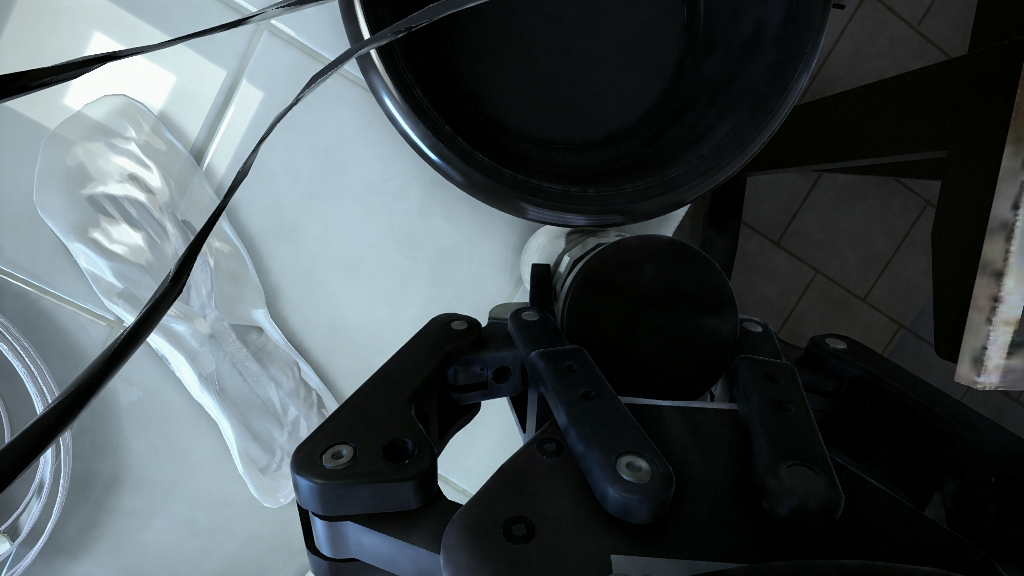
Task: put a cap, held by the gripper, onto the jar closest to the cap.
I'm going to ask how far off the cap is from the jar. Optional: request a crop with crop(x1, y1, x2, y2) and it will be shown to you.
crop(490, 170, 750, 430)
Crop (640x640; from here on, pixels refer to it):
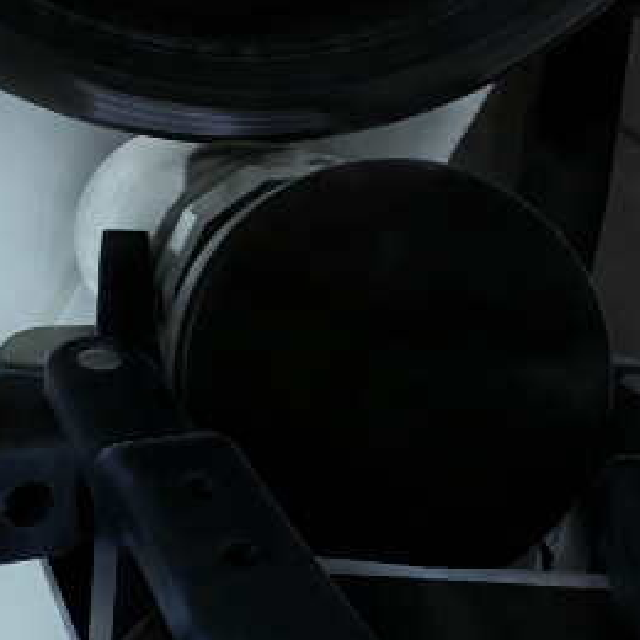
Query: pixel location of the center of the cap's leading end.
(366, 371)
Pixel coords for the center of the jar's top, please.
(308, 310)
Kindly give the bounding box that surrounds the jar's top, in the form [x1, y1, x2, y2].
[163, 163, 449, 452]
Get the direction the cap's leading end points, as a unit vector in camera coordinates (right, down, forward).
[-0.01, -0.01, 1.00]
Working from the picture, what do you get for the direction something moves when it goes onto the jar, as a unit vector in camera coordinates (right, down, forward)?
[-0.10, -0.18, 0.98]
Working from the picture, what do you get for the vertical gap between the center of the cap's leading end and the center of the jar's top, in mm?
25 mm
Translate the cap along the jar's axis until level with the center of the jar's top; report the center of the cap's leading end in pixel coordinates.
(297, 324)
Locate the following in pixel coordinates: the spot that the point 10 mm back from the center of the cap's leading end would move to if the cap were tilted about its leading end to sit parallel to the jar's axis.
(401, 395)
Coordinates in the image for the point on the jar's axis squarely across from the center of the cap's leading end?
(378, 354)
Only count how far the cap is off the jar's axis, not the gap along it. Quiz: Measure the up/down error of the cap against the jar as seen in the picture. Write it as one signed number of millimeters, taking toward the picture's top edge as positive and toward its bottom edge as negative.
-2 mm
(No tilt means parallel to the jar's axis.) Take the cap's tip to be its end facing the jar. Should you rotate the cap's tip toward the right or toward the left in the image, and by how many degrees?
Toward the left, 5°
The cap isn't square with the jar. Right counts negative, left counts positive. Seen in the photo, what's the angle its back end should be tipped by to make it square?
-5°
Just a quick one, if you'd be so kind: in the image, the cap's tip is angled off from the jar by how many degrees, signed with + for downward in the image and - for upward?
+10°
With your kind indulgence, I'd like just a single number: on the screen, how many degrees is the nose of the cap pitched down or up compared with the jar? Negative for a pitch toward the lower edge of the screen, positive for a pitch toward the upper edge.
-10°
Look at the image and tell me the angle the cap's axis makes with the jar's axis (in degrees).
11°
